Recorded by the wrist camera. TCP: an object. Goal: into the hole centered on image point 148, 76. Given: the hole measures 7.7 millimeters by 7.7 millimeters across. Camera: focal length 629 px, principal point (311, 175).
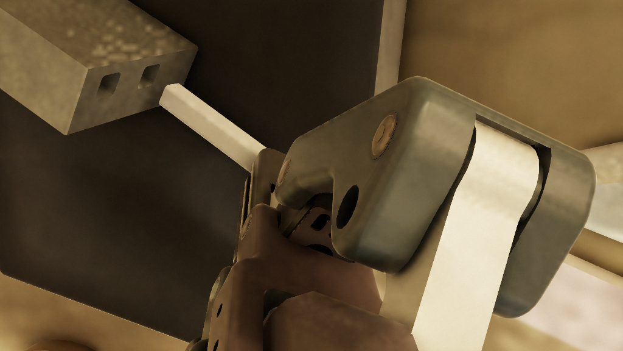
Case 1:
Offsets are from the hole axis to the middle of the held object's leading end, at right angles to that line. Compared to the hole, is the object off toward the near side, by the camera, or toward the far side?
Toward the far side, 6.4 mm.

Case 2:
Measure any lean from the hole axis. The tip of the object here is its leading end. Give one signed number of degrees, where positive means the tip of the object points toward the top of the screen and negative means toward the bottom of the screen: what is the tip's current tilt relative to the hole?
2

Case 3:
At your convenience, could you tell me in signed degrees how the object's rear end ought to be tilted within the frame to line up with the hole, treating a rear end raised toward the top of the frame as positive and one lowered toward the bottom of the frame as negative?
+2°

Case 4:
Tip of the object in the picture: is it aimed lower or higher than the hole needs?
higher

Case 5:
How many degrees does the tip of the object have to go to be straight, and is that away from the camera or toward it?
4°, toward the camera

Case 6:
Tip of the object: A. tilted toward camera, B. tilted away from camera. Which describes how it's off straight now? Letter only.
B

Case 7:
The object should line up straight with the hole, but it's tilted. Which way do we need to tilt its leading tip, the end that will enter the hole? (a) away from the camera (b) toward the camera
b

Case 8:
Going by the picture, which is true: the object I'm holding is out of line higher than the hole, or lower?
lower

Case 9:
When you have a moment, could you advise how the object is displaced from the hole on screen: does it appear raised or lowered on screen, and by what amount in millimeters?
Lowered, 0.9 mm

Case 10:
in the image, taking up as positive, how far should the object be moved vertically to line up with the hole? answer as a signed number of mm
+0.9 mm
